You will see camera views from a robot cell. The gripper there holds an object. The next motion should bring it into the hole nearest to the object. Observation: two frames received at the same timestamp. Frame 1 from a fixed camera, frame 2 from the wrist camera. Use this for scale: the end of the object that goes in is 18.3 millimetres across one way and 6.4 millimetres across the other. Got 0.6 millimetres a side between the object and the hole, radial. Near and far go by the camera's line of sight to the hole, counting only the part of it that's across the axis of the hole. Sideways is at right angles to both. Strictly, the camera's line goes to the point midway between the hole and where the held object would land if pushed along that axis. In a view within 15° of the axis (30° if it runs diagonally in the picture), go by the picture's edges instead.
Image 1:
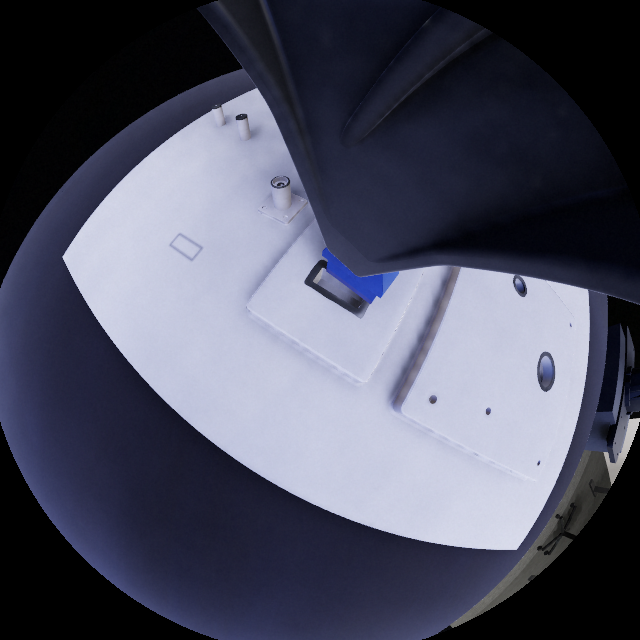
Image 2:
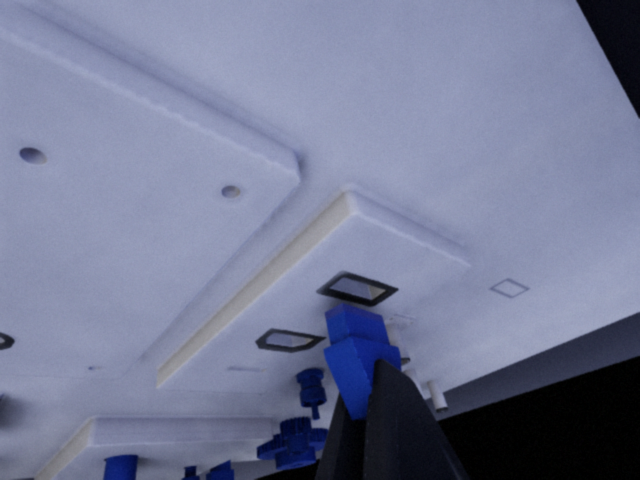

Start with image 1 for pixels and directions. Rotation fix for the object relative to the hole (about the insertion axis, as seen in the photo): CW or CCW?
CCW
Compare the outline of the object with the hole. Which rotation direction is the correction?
Counterclockwise
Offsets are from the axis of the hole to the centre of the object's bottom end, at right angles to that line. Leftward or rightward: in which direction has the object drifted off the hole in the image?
Rightward
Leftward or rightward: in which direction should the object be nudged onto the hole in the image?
Leftward
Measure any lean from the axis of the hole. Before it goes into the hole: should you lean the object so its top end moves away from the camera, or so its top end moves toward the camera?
toward
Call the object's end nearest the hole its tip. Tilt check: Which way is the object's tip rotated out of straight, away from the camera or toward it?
The tip is rotated 3° toward the camera.
